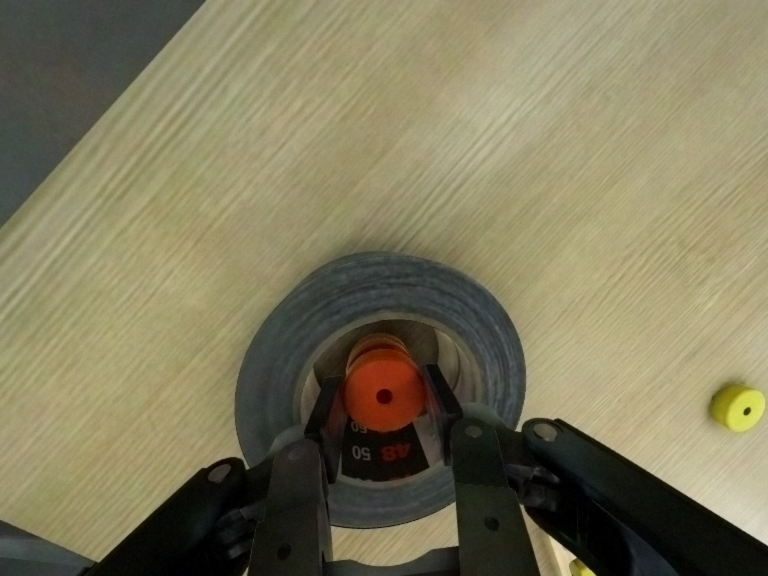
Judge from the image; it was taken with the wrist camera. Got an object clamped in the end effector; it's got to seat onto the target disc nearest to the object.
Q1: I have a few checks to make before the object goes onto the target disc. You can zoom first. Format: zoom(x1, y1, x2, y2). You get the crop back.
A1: zoom(320, 280, 480, 440)
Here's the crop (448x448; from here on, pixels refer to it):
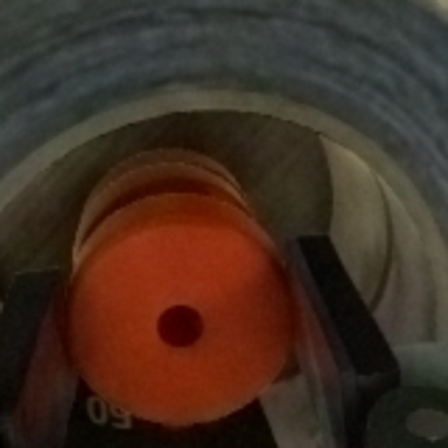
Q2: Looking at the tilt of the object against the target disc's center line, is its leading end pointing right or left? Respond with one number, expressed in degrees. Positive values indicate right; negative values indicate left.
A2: +7.6
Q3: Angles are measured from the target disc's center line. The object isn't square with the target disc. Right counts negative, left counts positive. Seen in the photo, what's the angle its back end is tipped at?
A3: 7.6°
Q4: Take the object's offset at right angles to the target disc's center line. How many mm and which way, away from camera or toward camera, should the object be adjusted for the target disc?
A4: 3 mm away from the camera.
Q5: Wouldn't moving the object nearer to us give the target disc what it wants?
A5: No
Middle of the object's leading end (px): [178, 290]
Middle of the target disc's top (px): [172, 272]
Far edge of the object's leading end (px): [205, 383]
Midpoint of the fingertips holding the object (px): [178, 294]
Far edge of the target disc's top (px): [197, 354]
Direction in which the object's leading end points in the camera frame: [-0.02, -0.19, 0.98]
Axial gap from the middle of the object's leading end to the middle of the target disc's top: 12 mm
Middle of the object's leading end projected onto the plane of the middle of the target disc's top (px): [168, 257]
